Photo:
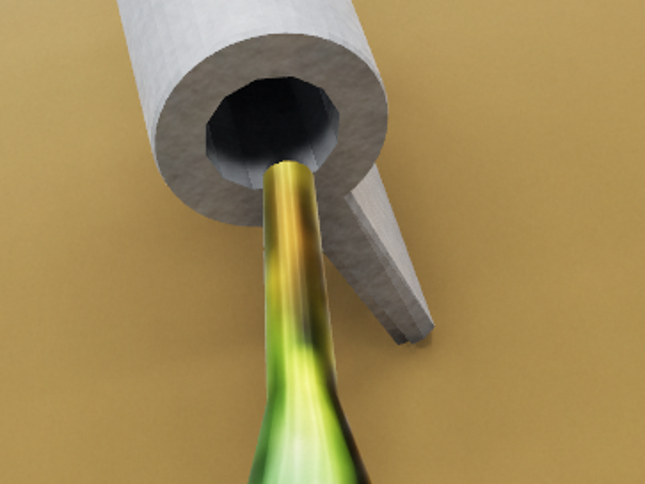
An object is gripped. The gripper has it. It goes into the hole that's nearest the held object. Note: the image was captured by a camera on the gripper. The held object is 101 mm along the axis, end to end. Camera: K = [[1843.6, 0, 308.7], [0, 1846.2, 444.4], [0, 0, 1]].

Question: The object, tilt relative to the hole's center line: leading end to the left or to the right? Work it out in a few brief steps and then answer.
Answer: Leading end at [288, 178]
20 mm back along its center line: [305, 447]
If it were straight, that would be at [358, 406]
The difference has a component of 62.9 px to the left
At about 18.14 px/mm, that's 62.9 / 18.14 = 3.5 mm
Its tail end leans asin(3.5 / 20) = 10° that way, so its leading end points to the right
Answer: right
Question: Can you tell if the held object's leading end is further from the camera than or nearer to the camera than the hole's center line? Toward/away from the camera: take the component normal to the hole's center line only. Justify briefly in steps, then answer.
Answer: Leading end at [288, 178], hole at [272, 134]
Gap along the axis ≈ 6.6 mm
Pushed straight in, it lands at [268, 114]
Its miss has a component of 19.7 px nearer to the camera
Scale that way ≈ 12.38 px/mm
Offset = 19.7 / 12.38 = 1.6 mm
Answer: nearer
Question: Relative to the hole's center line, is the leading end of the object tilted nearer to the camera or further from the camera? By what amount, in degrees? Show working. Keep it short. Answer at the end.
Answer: If it were straight, the object would be seen about 40° from end-on
It's seen about 48° from end-on
Its tail end leans 48 - 40 = 8° further from the camera, so its leading end points nearer to the camera
Answer: nearer, 8°
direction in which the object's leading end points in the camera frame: [-0.06, -0.83, 0.56]
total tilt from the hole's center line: 12°
